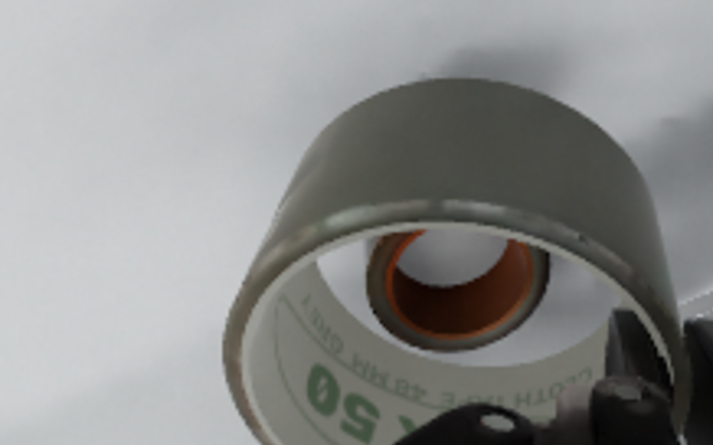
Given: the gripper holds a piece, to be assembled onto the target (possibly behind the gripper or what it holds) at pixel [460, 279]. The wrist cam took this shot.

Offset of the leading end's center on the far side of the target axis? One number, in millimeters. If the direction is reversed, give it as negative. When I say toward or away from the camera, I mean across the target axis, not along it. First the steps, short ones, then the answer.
Leading end at [474, 248], target at [460, 279]
Gap along the axis ≈ 12.6 mm
Pushed straight on, it lands at [467, 223]
Its miss has a component of 52.9 px nearer to the camera
Scale that way ≈ 3.39 px/mm
Offset = 52.9 / 3.39 = 15.6 mm
Final answer: -15.6
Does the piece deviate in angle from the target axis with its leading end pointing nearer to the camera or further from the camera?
Nearer
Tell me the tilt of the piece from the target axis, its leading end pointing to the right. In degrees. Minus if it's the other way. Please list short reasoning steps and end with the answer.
Leading end at [474, 248]
30 mm back along its center line: [465, 334]
If it were straight, that would be at [496, 321]
The difference has a component of 32.4 px to the left
At about 4.92 px/mm, that's 32.4 / 4.92 = 6.6 mm
Its tail end leans asin(6.6 / 30) = 13° that way, so its leading end points to the right
Final answer: 13
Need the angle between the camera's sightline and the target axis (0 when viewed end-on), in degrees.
33
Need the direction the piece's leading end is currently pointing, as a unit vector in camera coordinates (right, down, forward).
[0.02, -0.58, 0.81]
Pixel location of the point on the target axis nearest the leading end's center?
[466, 307]
